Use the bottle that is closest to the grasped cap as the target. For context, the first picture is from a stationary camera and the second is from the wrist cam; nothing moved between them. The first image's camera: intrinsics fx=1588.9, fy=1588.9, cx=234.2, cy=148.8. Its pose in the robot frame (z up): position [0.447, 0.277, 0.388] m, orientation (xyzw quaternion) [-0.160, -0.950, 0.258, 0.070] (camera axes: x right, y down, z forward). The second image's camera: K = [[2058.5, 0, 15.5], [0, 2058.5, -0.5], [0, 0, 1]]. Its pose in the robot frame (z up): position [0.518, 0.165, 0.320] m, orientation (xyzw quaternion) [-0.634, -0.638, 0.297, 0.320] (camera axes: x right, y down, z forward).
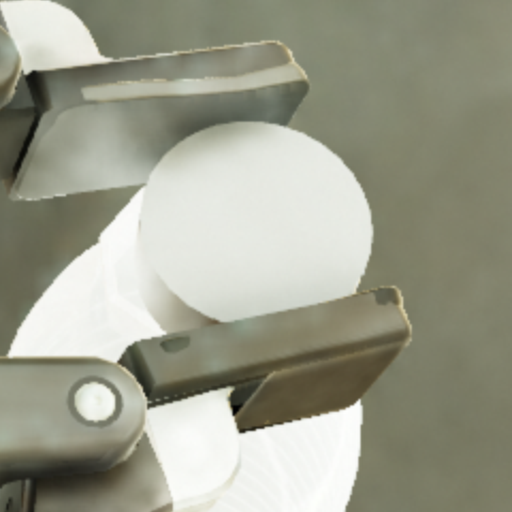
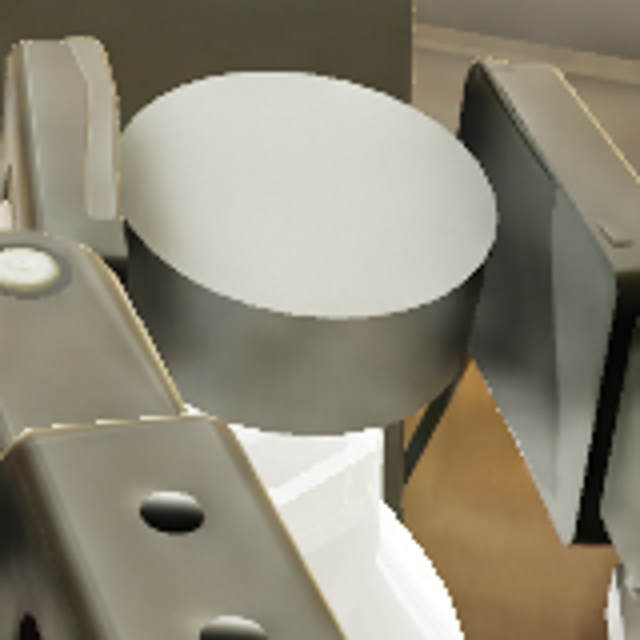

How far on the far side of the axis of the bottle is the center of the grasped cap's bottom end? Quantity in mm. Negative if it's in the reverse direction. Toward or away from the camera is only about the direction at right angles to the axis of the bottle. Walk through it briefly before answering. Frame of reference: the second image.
The second image: lower end at [282, 301], bottle at [231, 379]
The first image: lower end at [244, 263], bottle at [189, 257]
Let g be the gap along the axis, d the offset away from the second image's camera, and s the offset to the right in the second image
s ≈ 3.0 mm
In the second image it looks 6.8 mm out along the axis: 0.67 g + 0.74 d - 0.01 s = 6.8
In the first image it looks 7.4 mm across the axis (right is positive): 0.99 d + 0.17 s = 7.4
Solving: g = 2.5 mm, d = 7.0 mm
Final answer: 7.0

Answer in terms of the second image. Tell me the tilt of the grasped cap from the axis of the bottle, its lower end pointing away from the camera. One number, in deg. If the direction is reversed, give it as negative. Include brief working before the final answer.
Lower end at [282, 301]
10 mm back along its center line: [299, 204]
If it were straight, that would be at [296, 211]
The difference has a component of 6.7 px away from the camera
At about 8.88 px/mm, that's 6.7 / 8.88 = 0.8 mm
Its upper end leans asin(0.8 / 10) = 5° that way, so its lower end points toward the camera
Final answer: -5
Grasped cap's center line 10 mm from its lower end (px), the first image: [255, 228]
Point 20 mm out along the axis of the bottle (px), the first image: [193, 183]
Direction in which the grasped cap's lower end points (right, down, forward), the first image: [-0.13, 0.51, 0.85]
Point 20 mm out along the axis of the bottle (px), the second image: [258, 194]
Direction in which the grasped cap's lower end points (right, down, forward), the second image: [-0.06, 0.83, 0.56]
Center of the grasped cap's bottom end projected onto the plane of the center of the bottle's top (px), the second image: [278, 321]
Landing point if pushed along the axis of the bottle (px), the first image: [243, 271]
